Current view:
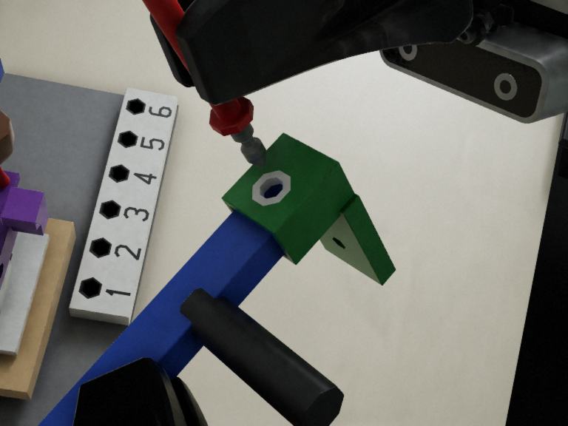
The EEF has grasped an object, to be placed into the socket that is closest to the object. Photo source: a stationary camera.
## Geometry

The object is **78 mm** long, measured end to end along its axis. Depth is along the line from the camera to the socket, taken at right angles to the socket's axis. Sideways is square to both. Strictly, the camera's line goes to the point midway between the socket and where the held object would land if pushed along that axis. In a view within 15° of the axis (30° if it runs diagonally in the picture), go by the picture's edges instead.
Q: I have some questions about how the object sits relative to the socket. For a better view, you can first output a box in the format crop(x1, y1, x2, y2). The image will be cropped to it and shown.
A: crop(180, 80, 350, 250)
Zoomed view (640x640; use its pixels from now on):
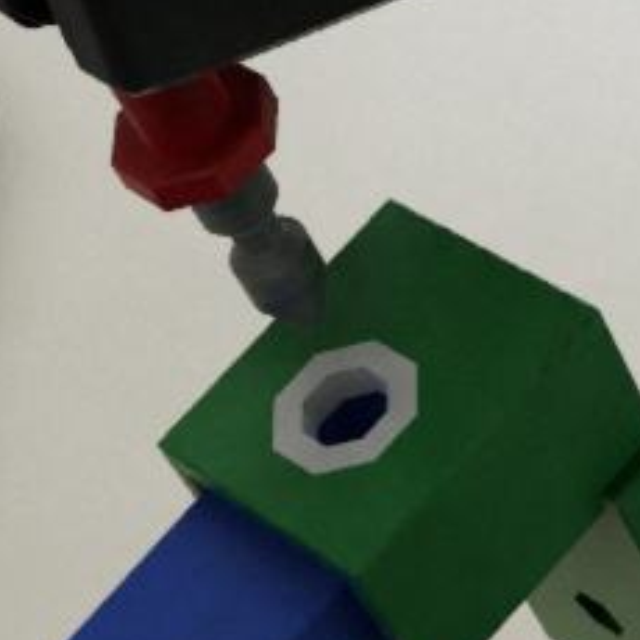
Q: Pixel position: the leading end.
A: (307, 312)
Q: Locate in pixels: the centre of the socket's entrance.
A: (345, 407)
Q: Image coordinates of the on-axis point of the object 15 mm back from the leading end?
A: (224, 179)
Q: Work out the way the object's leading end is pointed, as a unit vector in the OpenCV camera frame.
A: [0.36, 0.56, 0.75]
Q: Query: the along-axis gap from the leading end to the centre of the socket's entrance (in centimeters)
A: 0.3 cm
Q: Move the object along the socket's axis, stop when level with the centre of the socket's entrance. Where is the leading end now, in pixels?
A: (323, 336)
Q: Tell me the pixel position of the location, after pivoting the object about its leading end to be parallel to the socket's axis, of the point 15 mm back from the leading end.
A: (223, 178)
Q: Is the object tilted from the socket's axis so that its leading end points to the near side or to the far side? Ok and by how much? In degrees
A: far side, 1°
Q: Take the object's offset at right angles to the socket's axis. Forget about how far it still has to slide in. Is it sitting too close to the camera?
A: No
